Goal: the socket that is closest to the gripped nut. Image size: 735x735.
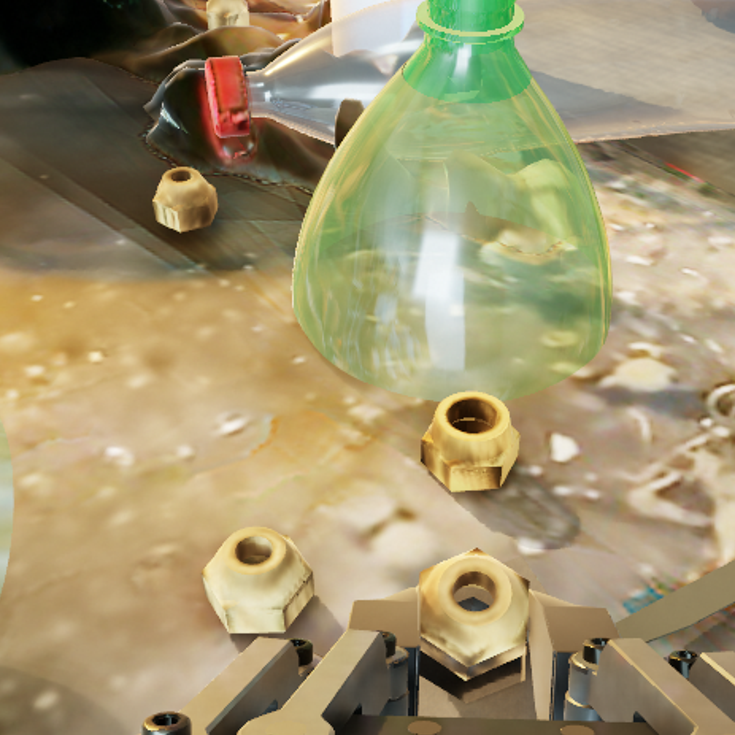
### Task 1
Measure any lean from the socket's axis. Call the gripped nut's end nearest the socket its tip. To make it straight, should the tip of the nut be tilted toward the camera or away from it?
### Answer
The tip should be tilted 16° toward the camera.
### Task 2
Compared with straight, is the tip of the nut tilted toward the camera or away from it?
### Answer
The tip is tilted 16° away from the camera.
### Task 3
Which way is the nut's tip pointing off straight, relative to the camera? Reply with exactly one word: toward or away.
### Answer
away
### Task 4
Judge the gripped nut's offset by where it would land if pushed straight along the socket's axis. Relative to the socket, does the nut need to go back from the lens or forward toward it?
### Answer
Forward toward the lens, 2.9 mm.
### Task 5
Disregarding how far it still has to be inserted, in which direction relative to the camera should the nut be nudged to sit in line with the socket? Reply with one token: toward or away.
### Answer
toward
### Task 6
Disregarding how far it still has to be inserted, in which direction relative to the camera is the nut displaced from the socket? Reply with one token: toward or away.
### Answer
away
